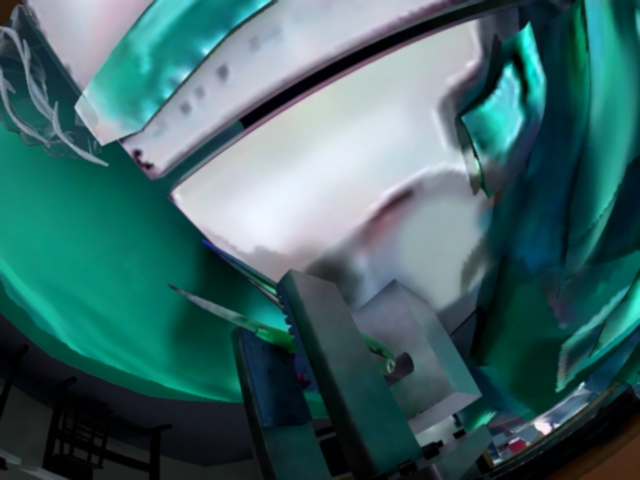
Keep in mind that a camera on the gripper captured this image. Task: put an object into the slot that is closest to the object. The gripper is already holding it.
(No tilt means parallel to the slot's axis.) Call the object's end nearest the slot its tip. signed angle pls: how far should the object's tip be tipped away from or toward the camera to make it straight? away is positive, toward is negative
+3°

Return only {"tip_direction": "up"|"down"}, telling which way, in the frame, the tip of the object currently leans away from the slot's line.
{"tip_direction": "down"}

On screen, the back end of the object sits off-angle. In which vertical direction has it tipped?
Up

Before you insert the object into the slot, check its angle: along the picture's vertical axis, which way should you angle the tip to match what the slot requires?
Up

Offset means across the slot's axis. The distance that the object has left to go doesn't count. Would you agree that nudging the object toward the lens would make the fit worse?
No

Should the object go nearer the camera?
Yes

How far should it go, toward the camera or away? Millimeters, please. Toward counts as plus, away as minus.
+1.5 mm

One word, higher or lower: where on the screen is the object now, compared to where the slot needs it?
higher

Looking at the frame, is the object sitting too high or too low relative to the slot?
Too high

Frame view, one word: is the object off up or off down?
up
